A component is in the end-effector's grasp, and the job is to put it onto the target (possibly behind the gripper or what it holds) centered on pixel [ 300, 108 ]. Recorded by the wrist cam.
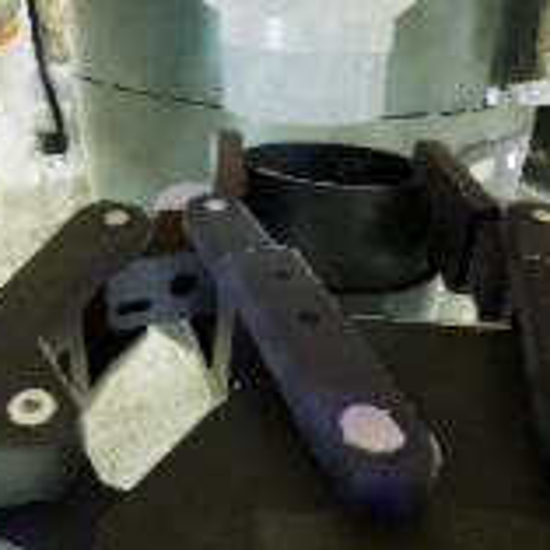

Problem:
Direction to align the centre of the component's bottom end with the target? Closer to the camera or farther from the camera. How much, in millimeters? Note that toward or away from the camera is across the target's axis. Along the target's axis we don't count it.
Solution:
Unclear from this view: somewhere between 1 mm farther and 22 mm farther. I'd look again from closer, or from another side.
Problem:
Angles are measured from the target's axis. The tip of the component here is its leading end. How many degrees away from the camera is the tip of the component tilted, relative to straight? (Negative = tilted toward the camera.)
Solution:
3°
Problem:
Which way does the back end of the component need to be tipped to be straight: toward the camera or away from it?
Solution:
The back end needs to be tipped away from the camera.
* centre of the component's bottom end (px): [334, 160]
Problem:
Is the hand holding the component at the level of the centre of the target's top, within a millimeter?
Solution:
no
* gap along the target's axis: 10 mm
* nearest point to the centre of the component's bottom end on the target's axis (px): [298, 145]
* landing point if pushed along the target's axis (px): [336, 119]
